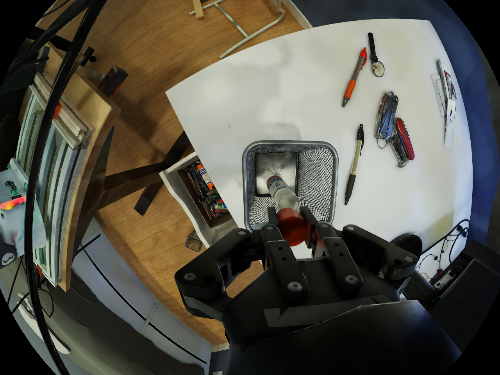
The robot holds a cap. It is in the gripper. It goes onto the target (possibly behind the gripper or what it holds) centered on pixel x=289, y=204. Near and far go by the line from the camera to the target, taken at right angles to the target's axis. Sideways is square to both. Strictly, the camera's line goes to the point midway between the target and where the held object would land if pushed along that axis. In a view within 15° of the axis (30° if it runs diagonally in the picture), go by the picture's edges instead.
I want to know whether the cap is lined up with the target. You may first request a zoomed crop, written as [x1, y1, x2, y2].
[240, 170, 340, 270]
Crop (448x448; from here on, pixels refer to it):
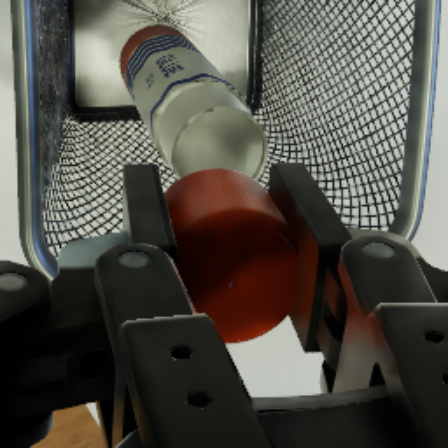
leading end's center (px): (213, 231)
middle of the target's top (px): (220, 154)
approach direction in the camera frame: [-0.02, -0.24, 0.97]
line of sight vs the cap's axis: 23.8°
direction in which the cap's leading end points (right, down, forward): [0.03, -0.20, 0.98]
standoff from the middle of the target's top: 29 mm
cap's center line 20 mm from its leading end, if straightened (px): (235, 275)
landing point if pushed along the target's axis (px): (187, 181)

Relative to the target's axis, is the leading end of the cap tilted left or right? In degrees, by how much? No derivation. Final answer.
right, 1.2°

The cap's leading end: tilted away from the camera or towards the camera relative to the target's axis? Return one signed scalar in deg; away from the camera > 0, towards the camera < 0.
3.5

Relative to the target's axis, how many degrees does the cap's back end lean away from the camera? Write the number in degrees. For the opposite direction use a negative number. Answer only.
-3.5

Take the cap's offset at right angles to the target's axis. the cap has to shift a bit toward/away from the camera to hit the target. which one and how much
toward, 2 mm

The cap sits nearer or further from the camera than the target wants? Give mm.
Further, 2 mm.

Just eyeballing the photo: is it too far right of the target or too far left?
It's too far left.

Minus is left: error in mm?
-10 mm
